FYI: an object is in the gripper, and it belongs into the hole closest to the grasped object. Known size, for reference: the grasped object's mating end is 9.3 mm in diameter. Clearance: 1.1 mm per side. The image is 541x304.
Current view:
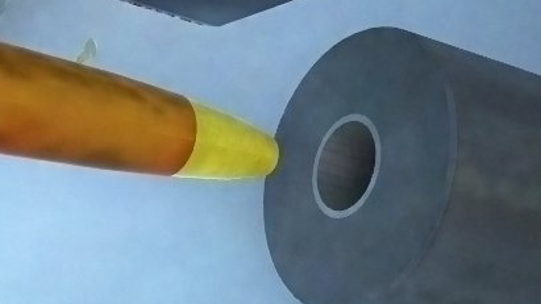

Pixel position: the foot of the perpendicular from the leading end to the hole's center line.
[273, 144]
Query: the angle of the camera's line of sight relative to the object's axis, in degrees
48.6 degrees
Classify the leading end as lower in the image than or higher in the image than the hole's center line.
lower
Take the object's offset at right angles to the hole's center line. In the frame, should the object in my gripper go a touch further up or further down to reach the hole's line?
up
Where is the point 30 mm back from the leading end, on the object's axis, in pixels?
[61, 112]
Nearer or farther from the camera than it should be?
farther
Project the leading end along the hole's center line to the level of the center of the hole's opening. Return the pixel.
[338, 176]
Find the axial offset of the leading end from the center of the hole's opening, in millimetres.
10 mm
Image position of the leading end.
[267, 155]
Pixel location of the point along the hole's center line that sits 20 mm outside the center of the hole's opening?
[204, 123]
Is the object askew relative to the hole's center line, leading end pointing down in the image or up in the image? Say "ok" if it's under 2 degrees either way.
up
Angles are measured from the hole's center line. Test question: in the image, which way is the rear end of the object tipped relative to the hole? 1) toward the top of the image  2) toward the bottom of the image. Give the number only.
2
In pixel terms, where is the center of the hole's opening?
[345, 165]
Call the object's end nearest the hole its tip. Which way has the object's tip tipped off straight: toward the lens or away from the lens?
Away from the lens, by 11.4°.
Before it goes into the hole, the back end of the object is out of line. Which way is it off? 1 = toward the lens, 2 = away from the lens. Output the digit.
1
